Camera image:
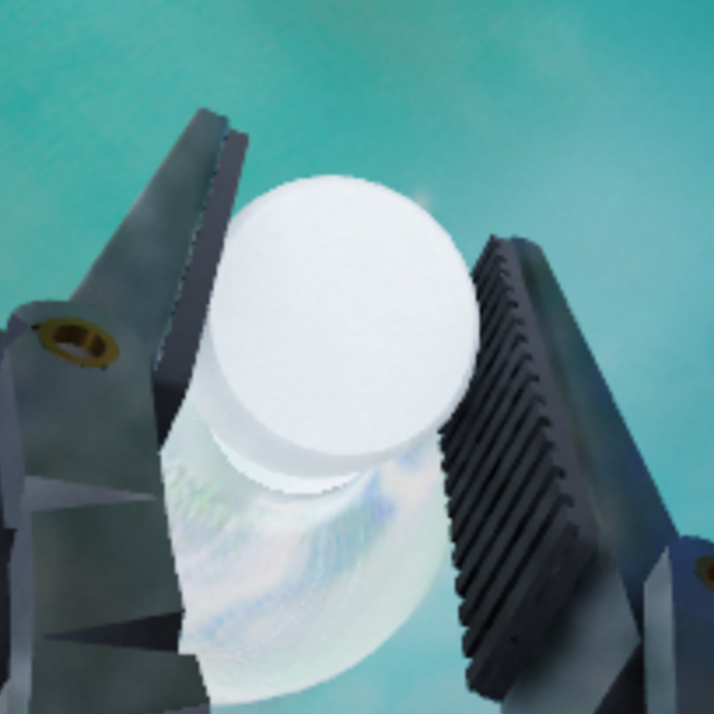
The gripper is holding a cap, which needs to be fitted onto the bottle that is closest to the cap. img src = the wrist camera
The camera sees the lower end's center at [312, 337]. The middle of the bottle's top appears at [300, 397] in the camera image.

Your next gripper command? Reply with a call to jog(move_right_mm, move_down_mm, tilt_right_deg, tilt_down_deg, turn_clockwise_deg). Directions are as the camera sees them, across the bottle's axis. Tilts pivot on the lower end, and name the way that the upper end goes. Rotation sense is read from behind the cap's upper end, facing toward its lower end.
jog(2.8, -1.3, -6, -7, 0)
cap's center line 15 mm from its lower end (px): [341, 317]
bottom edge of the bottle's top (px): [298, 494]
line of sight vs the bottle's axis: 15 degrees
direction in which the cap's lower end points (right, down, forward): [-0.26, 0.29, 0.92]
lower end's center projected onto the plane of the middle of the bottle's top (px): [282, 405]
